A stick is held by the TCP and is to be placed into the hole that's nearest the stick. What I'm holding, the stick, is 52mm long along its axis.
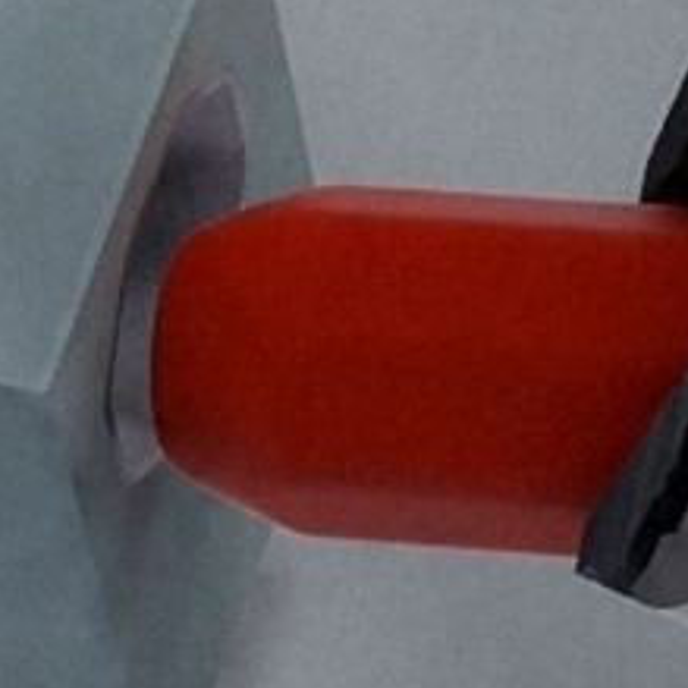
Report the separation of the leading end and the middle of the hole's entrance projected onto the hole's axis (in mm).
2 mm
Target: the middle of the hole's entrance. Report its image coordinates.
(179, 276)
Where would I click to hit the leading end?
(182, 350)
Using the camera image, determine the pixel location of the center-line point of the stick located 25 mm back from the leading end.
(630, 382)
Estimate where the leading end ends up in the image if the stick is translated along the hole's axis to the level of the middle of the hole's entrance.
(152, 343)
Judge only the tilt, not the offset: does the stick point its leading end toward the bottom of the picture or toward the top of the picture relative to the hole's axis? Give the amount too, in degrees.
down, 9 deg
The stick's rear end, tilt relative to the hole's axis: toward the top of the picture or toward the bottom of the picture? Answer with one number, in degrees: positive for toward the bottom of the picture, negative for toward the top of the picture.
-9
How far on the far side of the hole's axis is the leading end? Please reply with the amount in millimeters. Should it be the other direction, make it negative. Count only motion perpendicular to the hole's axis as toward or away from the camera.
-2
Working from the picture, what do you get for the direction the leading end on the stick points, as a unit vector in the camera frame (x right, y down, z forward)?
[-0.96, -0.08, 0.28]
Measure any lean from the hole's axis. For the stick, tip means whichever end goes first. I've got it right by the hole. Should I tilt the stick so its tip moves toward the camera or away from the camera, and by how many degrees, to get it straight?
Tip toward the camera, 2°
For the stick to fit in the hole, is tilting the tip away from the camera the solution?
No
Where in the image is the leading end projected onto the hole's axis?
(209, 283)
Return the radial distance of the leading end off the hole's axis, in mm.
4 mm
